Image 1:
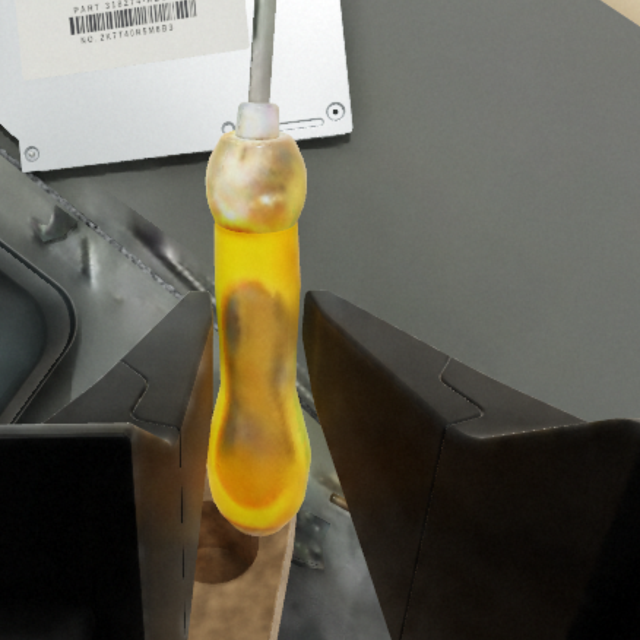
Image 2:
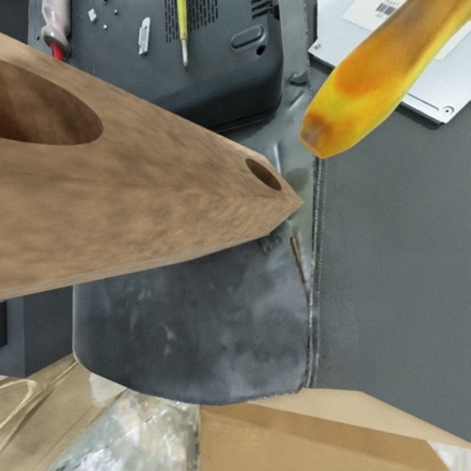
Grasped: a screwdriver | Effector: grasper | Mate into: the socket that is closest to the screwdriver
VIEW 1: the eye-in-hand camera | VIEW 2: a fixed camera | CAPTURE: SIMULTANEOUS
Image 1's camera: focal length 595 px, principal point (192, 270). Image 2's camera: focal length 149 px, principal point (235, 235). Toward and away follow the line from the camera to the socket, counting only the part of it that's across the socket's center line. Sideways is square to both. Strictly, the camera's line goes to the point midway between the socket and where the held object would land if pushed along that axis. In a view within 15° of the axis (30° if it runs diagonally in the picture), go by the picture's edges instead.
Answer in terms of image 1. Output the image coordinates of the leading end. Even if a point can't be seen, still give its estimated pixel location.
(257, 515)

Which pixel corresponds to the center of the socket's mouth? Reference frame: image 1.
(211, 538)

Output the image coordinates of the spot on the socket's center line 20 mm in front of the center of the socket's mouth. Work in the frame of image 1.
(210, 483)

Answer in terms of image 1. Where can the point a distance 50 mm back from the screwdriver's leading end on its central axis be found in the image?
(260, 305)

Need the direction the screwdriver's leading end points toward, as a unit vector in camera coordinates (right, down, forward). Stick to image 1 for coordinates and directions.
[0.03, 0.93, 0.38]

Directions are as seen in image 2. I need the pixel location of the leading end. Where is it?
(310, 148)

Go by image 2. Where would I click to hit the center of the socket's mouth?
(264, 174)

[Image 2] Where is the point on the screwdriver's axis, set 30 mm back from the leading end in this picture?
(408, 43)

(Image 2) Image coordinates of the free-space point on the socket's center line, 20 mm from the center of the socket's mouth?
(296, 133)

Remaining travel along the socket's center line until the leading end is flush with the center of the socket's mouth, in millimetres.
20 mm

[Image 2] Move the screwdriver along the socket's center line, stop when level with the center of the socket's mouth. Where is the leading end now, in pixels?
(272, 190)

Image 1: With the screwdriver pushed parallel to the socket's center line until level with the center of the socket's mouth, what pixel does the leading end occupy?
(254, 571)

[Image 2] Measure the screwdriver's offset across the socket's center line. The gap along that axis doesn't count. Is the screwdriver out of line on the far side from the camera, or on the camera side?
On the camera side, 10 mm.

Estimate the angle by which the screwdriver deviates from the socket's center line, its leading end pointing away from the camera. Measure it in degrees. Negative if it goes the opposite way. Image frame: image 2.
-8

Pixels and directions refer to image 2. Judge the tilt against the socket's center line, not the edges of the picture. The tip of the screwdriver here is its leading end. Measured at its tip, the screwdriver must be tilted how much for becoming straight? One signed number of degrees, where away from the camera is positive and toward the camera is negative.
+8°

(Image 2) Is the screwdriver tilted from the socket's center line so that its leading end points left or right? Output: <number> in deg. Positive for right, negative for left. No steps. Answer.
-2

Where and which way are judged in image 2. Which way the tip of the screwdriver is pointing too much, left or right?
It points too much to the left.
